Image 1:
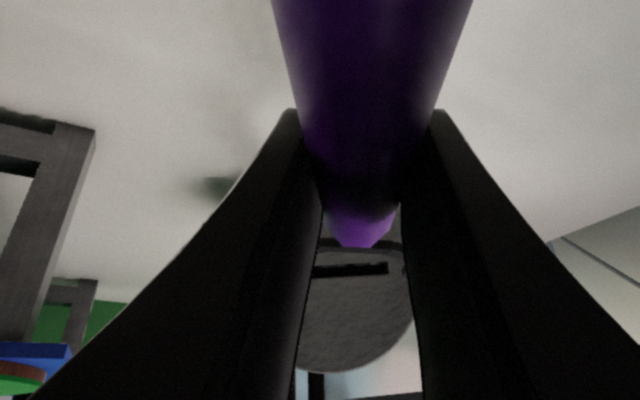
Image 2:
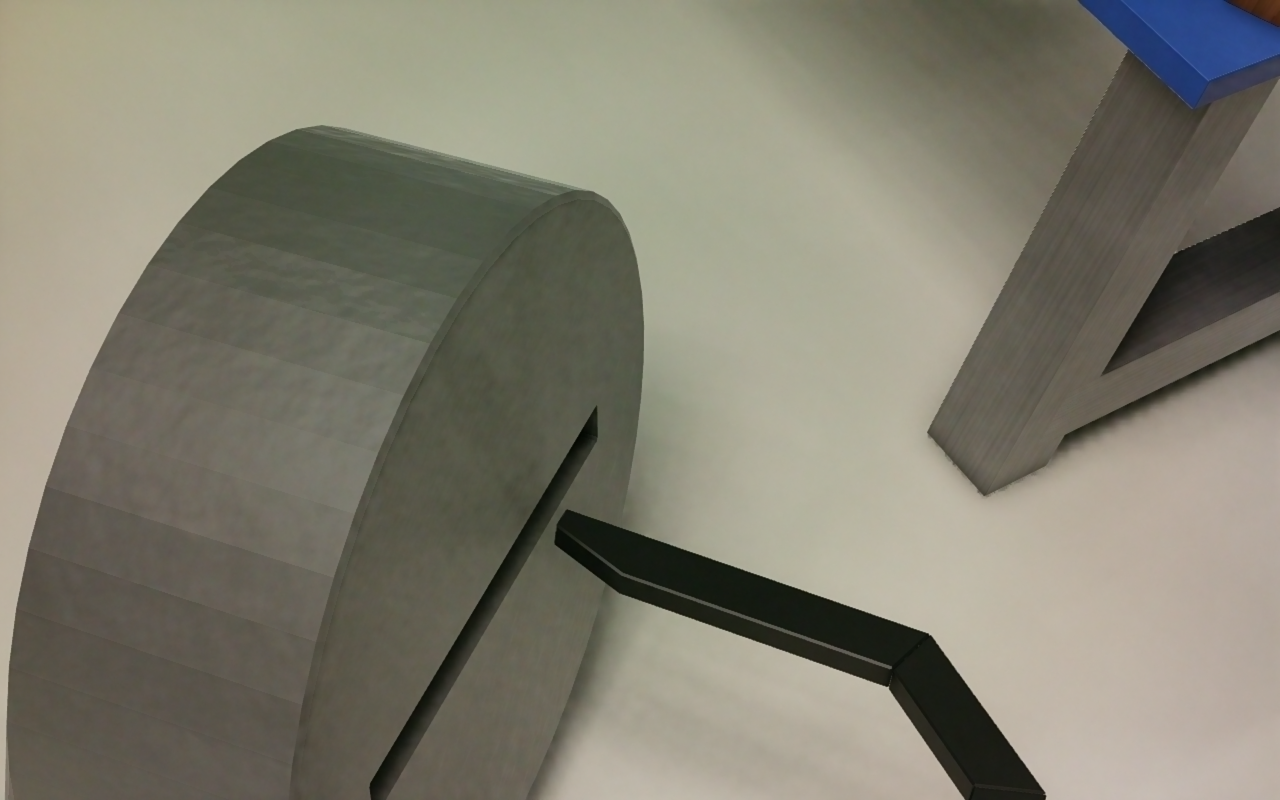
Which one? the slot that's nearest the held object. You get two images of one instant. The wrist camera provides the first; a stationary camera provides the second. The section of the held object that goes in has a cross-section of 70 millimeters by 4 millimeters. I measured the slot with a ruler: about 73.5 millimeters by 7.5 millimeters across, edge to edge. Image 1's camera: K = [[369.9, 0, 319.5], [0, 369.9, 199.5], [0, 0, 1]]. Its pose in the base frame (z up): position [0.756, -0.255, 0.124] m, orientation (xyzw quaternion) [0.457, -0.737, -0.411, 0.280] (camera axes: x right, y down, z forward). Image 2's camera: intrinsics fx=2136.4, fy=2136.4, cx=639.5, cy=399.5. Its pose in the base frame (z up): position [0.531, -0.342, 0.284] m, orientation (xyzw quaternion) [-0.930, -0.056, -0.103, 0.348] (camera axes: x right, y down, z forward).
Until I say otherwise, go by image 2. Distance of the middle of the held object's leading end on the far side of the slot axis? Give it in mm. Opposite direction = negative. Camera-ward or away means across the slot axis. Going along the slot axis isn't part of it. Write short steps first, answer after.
Leading end at (462, 679), slot at (494, 596)
Gap along the axis ≈ 3.0 mm
Pushed straight in, it lands at (441, 672)
Its miss has a component of 26.3 px nearer to the camera
Scale that way ≈ 2.3 px/mm
Offset = 26.3 / 2.3 = 11.4 mm
=> -11.4
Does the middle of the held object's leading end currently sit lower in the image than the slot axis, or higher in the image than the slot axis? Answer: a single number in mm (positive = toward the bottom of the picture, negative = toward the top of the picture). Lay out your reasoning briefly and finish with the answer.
Leading end at (462, 679), slot at (494, 596)
Gap along the axis ≈ 3.0 mm
Pushed straight in, it lands at (441, 672)
Its miss has a component of 88.8 px toward the bottom of the picture
Scale that way ≈ 7.56 px/mm
Offset = 88.8 / 7.56 = 11.7 mm
=> +11.7
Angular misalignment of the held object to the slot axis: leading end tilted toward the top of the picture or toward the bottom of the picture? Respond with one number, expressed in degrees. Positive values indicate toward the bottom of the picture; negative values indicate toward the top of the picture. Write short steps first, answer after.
Leading end at (462, 679)
30 mm back along its center line: (677, 758)
If it were straight, that would be at (677, 749)
The difference has a component of 8.6 px toward the bottom of the picture
At about 7.98 px/mm, that's 8.6 / 7.98 = 1.1 mm
Its tail end leans asin(1.1 / 30) = 2° that way, so its leading end points toward the top of the picture
=> -2
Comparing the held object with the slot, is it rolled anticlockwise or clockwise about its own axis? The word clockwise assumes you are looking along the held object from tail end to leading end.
clockwise
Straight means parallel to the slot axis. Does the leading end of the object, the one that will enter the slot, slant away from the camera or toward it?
toward
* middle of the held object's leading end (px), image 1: (354, 273)
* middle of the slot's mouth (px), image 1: (326, 271)
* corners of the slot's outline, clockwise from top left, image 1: (266, 269), (387, 261), (389, 274), (266, 281)
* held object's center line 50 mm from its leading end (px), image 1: (355, 256)
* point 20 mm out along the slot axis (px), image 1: (324, 268)
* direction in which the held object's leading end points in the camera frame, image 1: [0.08, 0.34, 0.94]
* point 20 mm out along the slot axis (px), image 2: (630, 638)
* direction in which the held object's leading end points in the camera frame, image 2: [-0.93, -0.31, 0.21]
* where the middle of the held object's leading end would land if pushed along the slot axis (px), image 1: (354, 273)
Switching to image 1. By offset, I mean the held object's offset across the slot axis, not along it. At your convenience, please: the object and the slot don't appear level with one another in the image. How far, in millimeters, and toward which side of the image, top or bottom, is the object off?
Toward the bottom, 1.3 mm
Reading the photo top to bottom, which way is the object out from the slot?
Toward the bottom
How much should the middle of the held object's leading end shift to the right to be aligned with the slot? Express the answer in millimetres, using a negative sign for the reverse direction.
-16.3
